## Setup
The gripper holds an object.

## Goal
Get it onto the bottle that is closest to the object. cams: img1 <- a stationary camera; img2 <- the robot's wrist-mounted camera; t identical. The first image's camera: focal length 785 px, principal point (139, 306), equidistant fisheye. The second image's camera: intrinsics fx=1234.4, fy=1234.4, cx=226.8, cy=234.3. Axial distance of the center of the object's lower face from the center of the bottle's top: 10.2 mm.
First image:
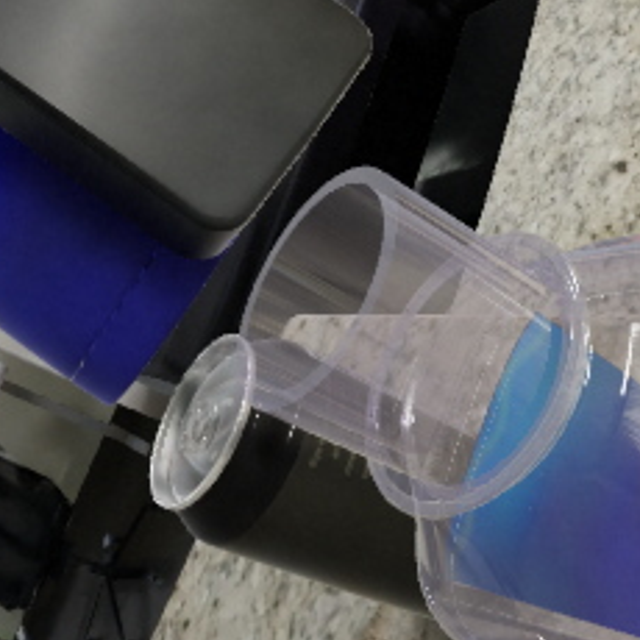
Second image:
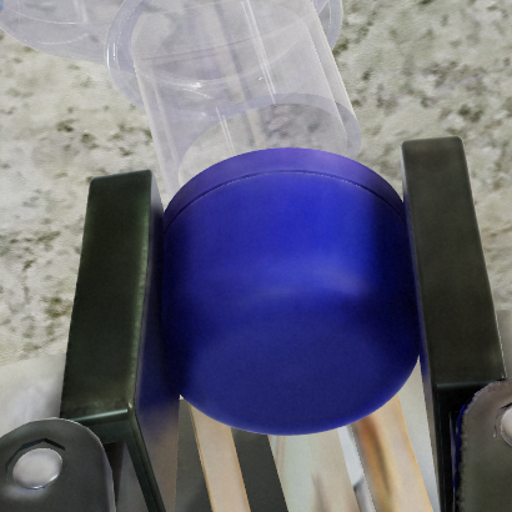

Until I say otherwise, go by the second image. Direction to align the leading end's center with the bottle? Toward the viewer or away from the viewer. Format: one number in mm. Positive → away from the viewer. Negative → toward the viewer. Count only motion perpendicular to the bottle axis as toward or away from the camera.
-3
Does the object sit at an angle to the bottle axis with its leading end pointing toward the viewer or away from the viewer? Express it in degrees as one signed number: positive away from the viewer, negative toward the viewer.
13
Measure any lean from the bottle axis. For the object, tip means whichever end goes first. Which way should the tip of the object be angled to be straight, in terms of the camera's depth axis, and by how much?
Toward the camera, 13°
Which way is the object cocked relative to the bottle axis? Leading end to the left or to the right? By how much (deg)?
Right, 10°
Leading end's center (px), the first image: (206, 262)
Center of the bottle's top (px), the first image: (308, 284)
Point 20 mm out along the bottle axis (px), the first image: (120, 186)
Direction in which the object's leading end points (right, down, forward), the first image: [0.83, 0.56, 0.01]
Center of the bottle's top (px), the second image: (263, 162)
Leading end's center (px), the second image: (284, 240)
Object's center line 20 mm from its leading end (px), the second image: (291, 370)
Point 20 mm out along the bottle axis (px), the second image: (305, 296)
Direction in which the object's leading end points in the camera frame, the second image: [-0.01, -0.72, 0.70]
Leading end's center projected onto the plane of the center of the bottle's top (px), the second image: (263, 174)
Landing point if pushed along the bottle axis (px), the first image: (299, 310)
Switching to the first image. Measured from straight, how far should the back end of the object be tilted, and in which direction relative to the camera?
15°, toward the camera
